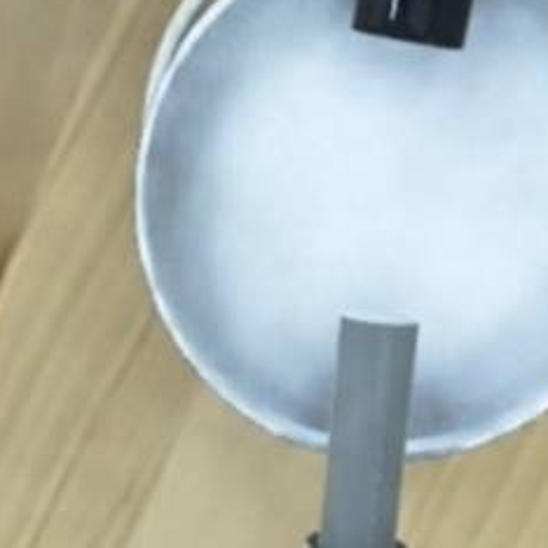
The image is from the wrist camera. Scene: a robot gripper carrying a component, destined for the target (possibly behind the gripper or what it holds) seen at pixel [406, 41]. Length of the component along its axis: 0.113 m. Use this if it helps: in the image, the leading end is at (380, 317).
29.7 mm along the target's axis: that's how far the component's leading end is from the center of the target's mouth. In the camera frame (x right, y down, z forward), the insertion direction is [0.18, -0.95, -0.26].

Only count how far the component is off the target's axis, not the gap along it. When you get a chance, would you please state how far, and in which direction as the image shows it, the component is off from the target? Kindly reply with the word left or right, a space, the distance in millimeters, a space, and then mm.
right 2.7 mm
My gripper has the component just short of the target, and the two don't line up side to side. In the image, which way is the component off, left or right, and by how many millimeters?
Right, 2.7 mm
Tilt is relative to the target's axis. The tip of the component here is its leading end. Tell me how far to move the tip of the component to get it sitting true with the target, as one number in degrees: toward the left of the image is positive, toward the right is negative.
-5°
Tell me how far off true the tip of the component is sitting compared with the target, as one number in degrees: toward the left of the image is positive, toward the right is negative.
5°
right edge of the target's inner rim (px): (454, 50)
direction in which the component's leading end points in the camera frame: [0.10, -0.97, -0.24]
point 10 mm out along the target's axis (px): (389, 134)
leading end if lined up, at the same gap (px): (356, 309)
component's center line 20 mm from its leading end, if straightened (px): (348, 485)
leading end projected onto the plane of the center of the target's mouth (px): (431, 46)
